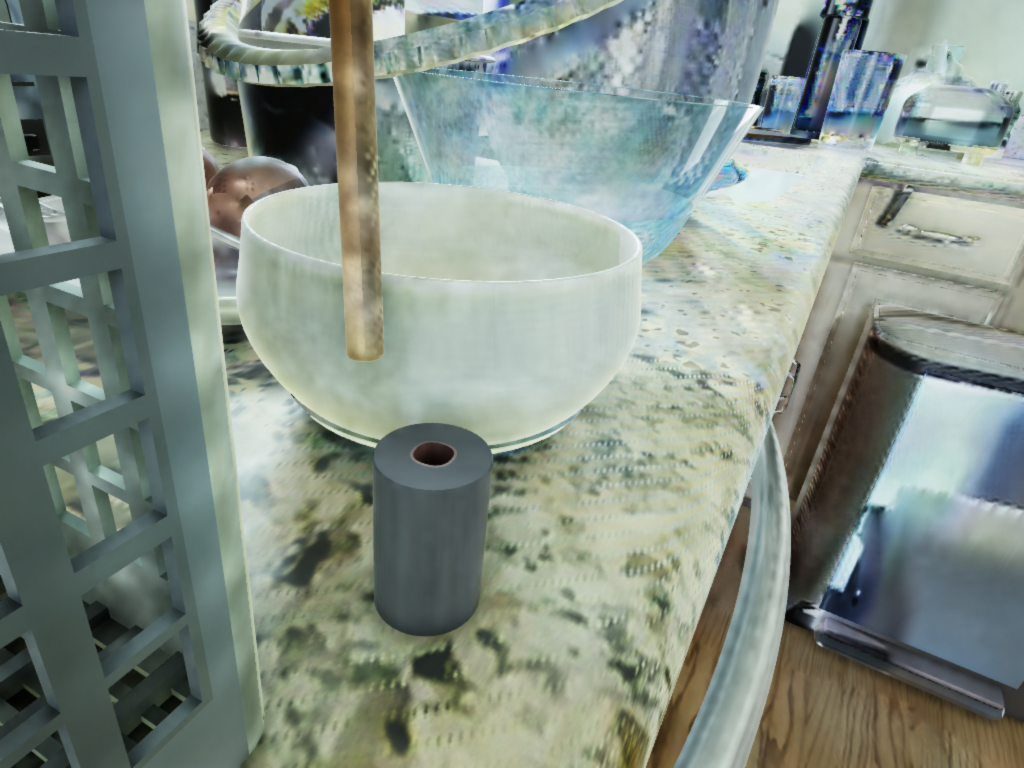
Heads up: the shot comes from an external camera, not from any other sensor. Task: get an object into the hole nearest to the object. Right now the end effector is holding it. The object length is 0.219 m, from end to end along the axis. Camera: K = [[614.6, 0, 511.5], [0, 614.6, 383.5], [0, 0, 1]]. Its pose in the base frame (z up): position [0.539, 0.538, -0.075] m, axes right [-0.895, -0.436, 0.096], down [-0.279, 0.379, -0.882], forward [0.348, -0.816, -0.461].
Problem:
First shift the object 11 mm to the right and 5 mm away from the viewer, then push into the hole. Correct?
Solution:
Not yet. Swing the object's upper end 2.4 degrees to the right and 13.4 degrees toward the viewer, pivoting on its leading end. Then make that move, and guide it straight in.
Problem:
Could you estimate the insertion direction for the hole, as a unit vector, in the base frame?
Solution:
[0.00, 0.00, -1.00]
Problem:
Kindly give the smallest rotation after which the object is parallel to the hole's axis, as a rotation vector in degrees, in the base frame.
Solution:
[-10, -10, 0]
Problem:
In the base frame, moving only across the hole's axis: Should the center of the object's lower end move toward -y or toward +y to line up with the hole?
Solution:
-y
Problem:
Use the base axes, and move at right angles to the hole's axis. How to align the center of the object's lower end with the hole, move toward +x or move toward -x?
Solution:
-x
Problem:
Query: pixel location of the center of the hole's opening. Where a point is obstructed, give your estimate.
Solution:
(433, 453)
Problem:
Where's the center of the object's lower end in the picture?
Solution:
(365, 359)
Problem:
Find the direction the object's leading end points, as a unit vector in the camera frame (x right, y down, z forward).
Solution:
[-0.02, 0.97, 0.25]
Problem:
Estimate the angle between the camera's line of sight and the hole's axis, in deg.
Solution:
55.6 degrees
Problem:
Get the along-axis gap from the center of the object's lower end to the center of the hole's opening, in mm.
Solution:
21 mm
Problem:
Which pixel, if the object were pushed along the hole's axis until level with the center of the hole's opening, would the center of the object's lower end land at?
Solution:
(367, 472)
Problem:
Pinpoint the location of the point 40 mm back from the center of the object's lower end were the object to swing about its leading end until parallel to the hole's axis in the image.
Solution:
(361, 56)
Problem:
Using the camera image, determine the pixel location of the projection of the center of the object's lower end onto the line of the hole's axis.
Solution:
(438, 346)
